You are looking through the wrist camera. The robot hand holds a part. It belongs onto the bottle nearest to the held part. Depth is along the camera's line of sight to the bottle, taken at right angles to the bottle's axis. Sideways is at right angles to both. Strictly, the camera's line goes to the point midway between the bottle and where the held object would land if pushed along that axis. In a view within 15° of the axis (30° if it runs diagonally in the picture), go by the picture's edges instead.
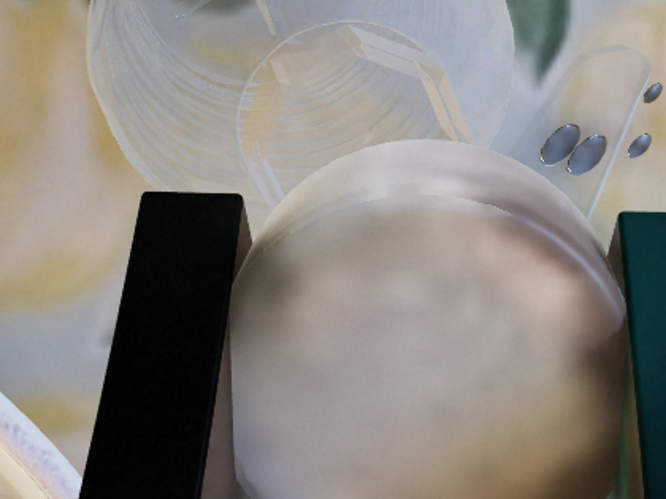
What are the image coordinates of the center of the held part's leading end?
(428, 315)
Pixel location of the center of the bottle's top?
(365, 158)
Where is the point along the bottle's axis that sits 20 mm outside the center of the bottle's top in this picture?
(403, 226)
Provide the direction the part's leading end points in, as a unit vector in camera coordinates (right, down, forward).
[0.02, -0.30, 0.95]
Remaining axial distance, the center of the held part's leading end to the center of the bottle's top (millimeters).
30.8 mm
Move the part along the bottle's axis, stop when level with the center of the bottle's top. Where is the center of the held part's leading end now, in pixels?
(364, 188)
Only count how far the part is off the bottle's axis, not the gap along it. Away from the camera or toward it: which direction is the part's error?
Away from the camera.
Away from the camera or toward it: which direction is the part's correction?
Toward the camera.
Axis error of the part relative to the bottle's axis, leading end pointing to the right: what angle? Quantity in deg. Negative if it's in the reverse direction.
+11
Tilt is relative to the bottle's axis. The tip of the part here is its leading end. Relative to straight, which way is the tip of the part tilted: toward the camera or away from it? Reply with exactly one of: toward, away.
away
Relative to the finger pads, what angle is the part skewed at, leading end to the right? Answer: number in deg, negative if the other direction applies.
0
